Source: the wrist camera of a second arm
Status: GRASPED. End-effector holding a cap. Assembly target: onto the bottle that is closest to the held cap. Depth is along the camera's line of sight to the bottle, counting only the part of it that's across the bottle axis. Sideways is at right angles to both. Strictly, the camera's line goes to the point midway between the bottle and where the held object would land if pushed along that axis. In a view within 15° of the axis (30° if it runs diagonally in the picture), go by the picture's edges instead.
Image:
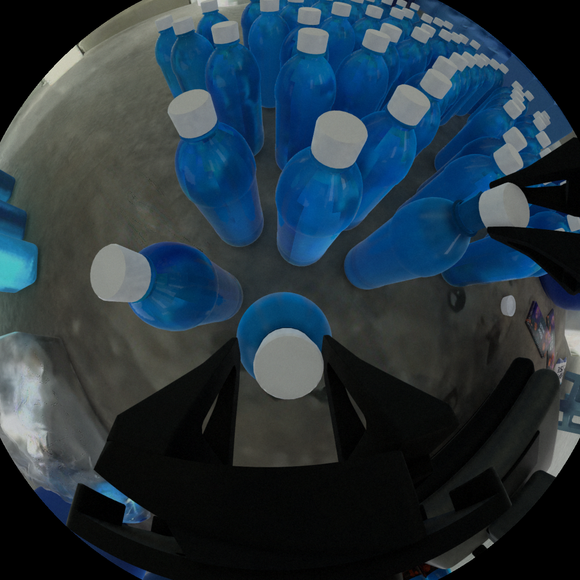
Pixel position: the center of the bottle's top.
[487, 207]
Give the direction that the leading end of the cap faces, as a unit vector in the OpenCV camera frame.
[0.13, -0.12, 0.98]
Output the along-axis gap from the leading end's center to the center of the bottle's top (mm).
7 mm
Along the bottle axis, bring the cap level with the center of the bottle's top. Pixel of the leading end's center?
[487, 215]
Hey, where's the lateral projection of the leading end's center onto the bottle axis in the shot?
[493, 203]
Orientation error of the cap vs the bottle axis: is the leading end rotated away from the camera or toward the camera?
away
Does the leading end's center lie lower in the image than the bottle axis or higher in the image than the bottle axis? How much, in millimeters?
lower, 5 mm
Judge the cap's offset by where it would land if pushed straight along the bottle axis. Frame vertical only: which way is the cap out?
Toward the bottom
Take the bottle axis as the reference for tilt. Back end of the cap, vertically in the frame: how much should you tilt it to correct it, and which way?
6°, up
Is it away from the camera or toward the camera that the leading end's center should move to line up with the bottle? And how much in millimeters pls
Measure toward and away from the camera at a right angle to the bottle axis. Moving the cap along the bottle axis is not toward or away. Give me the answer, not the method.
away, 5 mm
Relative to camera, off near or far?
Near
